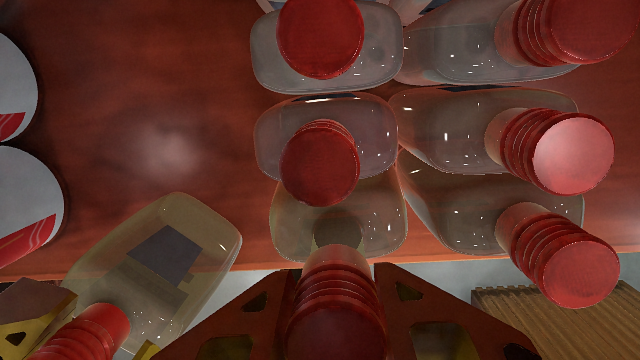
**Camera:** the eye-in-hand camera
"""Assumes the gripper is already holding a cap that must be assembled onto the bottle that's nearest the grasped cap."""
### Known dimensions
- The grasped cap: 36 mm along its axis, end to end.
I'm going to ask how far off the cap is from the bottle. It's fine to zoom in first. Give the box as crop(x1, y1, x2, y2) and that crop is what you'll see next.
crop(190, 140, 410, 360)
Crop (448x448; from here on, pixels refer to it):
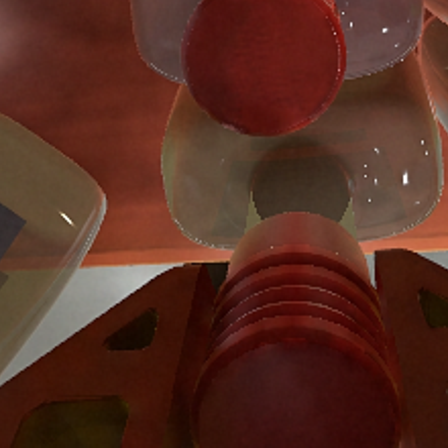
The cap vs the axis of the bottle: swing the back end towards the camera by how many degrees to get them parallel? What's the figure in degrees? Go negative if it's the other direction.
-2
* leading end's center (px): (298, 276)
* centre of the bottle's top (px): (299, 266)
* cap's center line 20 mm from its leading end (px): (296, 347)
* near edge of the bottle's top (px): (300, 209)
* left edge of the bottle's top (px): (239, 264)
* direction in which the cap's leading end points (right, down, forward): [0.05, -0.20, 0.98]
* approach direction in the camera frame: [0.05, -0.24, 0.97]
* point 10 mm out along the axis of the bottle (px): (299, 299)
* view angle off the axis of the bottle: 27°
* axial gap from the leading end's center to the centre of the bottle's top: 0.0036 m
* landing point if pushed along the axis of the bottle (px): (298, 265)
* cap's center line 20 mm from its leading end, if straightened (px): (297, 352)
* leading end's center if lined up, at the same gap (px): (299, 277)
